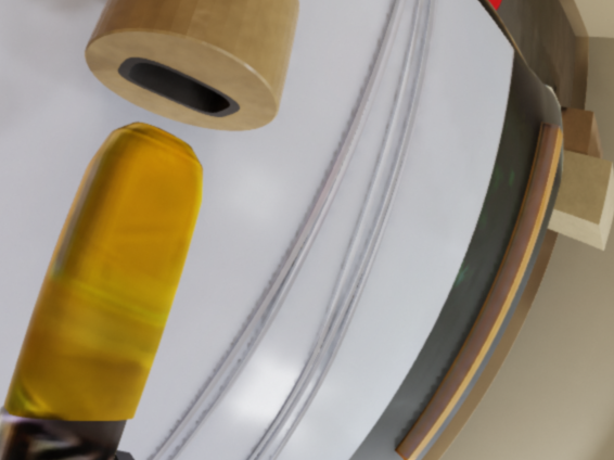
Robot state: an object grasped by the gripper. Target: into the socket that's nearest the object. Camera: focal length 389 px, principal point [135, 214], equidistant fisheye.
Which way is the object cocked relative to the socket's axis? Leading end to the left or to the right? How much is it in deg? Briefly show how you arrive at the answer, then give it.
Leading end at [162, 134]
50 mm back along its center line: [99, 327]
If it were straight, that would be at [99, 322]
The difference has a component of 1.7 px to the right
At about 4.3 px/mm, that's 1.7 / 4.3 = 0.4 mm
Its rear end leans asin(0.4 / 50) = 0° that way
Answer: 0 degrees

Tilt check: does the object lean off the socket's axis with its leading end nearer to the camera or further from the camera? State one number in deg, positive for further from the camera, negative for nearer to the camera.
+15

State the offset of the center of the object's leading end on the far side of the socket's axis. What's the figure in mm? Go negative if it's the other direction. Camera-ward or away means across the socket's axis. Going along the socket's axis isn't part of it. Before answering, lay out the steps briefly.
Leading end at [162, 134], socket at [179, 89]
Gap along the axis ≈ 18.0 mm
Pushed straight in, it lands at [182, 74]
Its miss has a component of 15.0 px nearer to the camera
Scale that way ≈ 1.45 px/mm
Offset = 15.0 / 1.45 = 10.3 mm
Answer: -10.3
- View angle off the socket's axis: 67 degrees
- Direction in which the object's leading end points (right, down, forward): [0.29, -0.90, 0.33]
